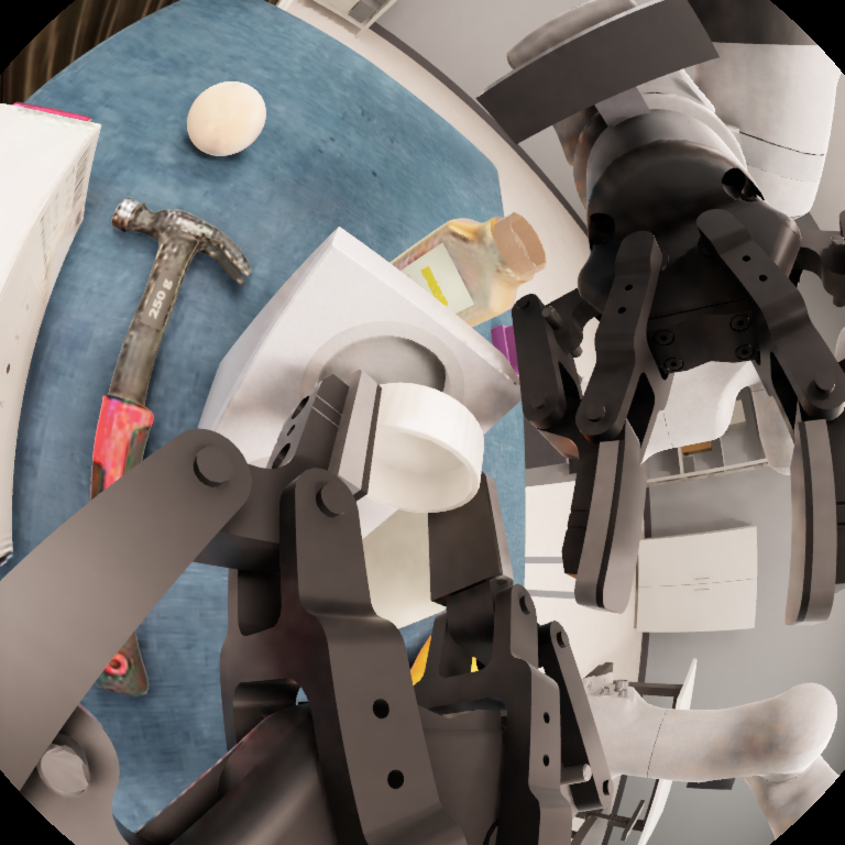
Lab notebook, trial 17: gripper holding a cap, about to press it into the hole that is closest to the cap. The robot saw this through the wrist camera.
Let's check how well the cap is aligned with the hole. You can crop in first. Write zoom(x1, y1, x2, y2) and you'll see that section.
zoom(190, 250, 510, 570)
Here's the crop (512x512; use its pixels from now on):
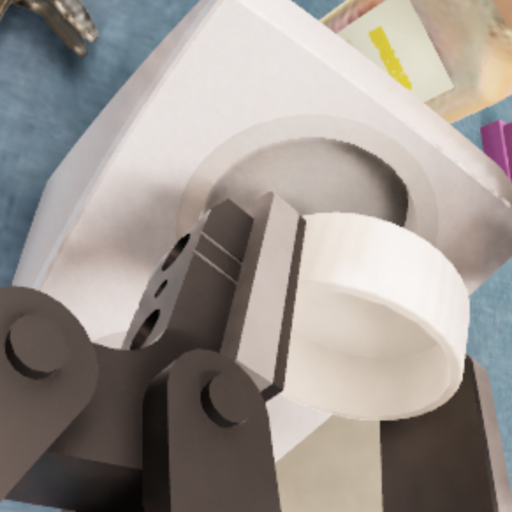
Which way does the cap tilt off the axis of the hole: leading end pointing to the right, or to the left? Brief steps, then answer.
Leading end at (359, 291)
10 mm back along its center line: (347, 335)
If it were straight, that would be at (366, 328)
The difference has a component of 20.2 px to the left
At about 5.87 px/mm, that's 20.2 / 5.87 = 3.4 mm
Its back end leans asin(3.4 / 10) = 20° that way, so its leading end points to the right
Answer: Right
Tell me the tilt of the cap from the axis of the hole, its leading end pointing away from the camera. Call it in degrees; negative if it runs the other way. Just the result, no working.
-9
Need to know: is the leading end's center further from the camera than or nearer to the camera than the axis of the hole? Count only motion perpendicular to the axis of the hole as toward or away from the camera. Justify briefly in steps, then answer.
Leading end at (359, 291), hole at (308, 238)
Gap along the axis ≈ 16.7 mm
Pushed straight in, it lands at (349, 238)
Its miss has a component of 6.4 px further from the camera
Scale that way ≈ 4.04 px/mm
Offset = 6.4 / 4.04 = 1.6 mm
Answer: Further
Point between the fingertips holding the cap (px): (347, 335)
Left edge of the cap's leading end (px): (255, 278)
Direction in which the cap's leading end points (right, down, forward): [0.20, -0.74, 0.64]
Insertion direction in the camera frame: [-0.14, -0.62, 0.77]
